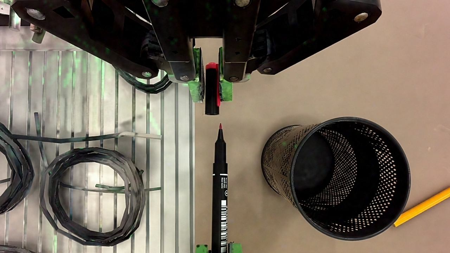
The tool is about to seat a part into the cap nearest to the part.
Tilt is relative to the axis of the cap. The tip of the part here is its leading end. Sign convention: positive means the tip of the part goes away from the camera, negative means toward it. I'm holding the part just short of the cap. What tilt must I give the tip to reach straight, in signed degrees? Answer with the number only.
-14

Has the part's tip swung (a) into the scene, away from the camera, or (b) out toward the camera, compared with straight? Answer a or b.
a

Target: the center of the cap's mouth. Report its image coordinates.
(212, 114)

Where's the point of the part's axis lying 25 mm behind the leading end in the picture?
(220, 155)

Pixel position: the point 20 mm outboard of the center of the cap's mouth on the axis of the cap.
(212, 141)

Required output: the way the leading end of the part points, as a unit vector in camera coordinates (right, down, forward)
[0.00, -0.96, 0.28]

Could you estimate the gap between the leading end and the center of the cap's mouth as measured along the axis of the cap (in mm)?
6

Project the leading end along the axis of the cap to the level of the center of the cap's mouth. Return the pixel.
(220, 115)
